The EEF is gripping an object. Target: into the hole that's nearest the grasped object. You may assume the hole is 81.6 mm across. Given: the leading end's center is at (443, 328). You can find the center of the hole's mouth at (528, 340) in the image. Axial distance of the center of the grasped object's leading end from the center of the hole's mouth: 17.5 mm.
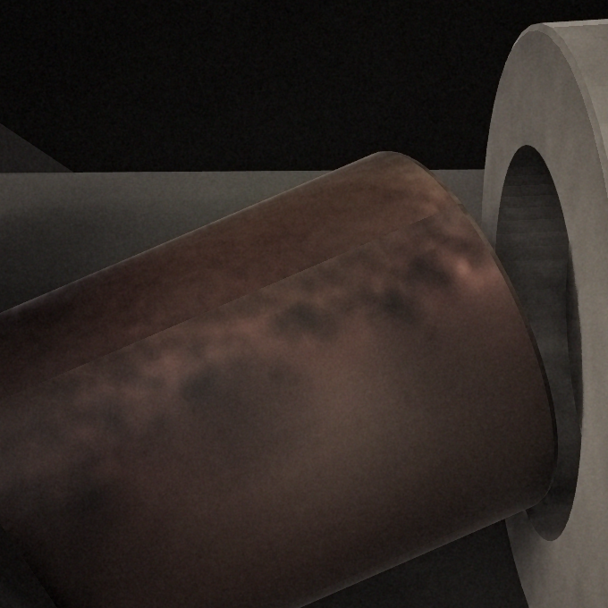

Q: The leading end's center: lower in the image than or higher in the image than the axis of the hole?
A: Higher
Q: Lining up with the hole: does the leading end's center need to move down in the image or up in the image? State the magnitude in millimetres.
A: 3.2 mm down
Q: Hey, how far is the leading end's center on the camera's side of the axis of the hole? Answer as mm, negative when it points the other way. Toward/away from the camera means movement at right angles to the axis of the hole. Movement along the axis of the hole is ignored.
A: -1.9
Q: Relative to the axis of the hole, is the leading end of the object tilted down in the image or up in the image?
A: Up
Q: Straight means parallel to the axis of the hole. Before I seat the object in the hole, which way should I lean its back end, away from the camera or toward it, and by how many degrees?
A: Away from the camera, by 15 degrees.
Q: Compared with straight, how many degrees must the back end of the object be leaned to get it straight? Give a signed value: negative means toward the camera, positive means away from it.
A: +15°
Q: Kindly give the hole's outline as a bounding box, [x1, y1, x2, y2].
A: [494, 145, 582, 539]
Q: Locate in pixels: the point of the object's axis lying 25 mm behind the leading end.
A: (339, 373)
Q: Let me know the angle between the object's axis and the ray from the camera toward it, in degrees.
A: 70
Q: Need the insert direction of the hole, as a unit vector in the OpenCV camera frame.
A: [1.00, -0.05, -0.05]
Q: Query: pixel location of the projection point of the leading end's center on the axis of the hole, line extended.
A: (445, 343)
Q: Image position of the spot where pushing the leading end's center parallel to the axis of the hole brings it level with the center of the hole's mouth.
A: (525, 325)
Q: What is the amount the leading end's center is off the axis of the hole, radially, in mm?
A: 3.7
